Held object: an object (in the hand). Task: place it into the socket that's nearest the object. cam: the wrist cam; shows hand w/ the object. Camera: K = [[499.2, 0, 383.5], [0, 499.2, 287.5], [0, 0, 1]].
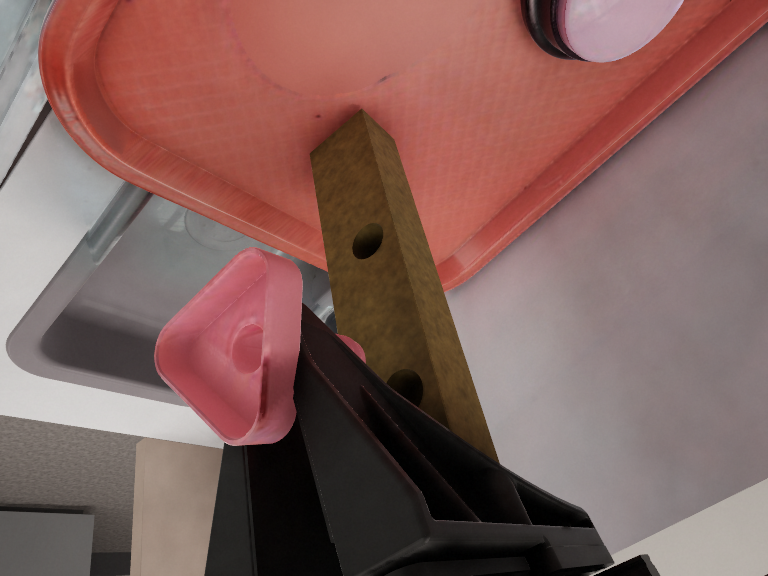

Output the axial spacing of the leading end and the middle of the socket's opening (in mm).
25 mm

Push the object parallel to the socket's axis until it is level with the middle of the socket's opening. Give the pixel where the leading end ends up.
[393, 380]

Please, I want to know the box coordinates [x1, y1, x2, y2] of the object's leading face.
[331, 340, 367, 386]

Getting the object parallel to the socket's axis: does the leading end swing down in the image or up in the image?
Down

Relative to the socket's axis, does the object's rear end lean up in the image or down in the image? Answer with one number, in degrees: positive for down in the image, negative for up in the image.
8

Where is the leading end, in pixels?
[349, 363]

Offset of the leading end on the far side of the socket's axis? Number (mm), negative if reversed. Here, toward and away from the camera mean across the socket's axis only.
6

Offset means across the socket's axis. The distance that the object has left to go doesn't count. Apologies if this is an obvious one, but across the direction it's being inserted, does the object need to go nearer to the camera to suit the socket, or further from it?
nearer

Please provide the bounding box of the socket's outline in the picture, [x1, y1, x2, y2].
[382, 368, 423, 418]

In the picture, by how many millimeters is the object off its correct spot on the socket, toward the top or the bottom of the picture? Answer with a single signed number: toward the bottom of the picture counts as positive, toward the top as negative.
-3 mm

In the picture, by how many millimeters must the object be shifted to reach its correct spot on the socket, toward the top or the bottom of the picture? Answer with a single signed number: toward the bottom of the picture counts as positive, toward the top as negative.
+3 mm

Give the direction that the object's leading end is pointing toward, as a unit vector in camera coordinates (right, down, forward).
[0.55, 0.21, 0.81]

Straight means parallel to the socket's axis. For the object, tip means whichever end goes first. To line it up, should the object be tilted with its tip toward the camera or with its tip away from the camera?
Tilt it 9° with its tip toward the camera.

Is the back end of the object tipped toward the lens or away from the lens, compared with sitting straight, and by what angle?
Toward the lens, 9°

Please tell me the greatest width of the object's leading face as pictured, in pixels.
46 px

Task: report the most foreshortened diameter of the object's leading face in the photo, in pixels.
36 px

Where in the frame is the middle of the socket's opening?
[402, 393]

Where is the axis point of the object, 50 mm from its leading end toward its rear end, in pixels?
[234, 346]
